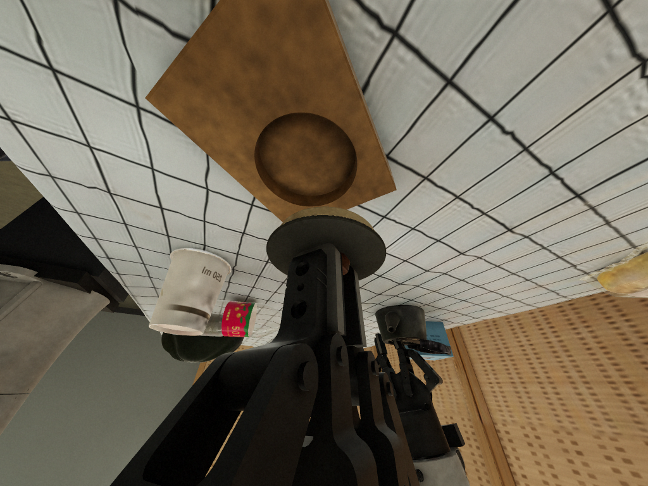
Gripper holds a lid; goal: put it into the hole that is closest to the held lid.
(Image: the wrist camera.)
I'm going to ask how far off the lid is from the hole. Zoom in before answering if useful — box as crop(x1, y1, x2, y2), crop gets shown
crop(190, 50, 460, 320)
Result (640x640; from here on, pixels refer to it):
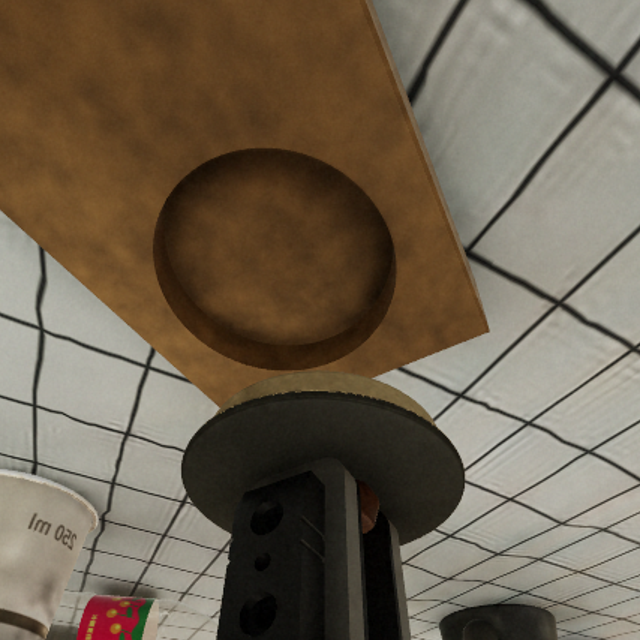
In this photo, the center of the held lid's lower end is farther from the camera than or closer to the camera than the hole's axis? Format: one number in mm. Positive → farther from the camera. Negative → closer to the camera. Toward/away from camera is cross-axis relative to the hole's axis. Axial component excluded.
14.9
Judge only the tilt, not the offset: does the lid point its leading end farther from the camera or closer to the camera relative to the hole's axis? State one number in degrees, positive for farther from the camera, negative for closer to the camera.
1
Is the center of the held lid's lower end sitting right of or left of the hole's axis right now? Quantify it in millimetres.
Right, 15.0 mm
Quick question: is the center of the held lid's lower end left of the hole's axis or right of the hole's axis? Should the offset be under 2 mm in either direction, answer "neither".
Right
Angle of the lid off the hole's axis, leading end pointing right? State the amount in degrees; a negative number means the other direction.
1
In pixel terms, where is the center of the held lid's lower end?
(323, 455)
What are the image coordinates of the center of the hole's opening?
(276, 282)
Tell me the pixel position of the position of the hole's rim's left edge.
(155, 269)
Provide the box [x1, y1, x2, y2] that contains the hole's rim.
[152, 147, 395, 370]
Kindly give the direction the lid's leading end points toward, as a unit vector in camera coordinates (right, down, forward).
[0.05, -0.79, 0.61]
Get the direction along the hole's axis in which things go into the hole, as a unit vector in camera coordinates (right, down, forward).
[0.03, -0.80, 0.59]
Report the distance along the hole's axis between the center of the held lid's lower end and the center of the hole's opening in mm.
43.1 mm
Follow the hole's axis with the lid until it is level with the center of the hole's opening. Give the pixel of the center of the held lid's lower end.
(327, 334)
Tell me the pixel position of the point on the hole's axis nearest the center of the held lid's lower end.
(257, 405)
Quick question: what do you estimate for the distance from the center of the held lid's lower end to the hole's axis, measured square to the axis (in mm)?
21.1 mm
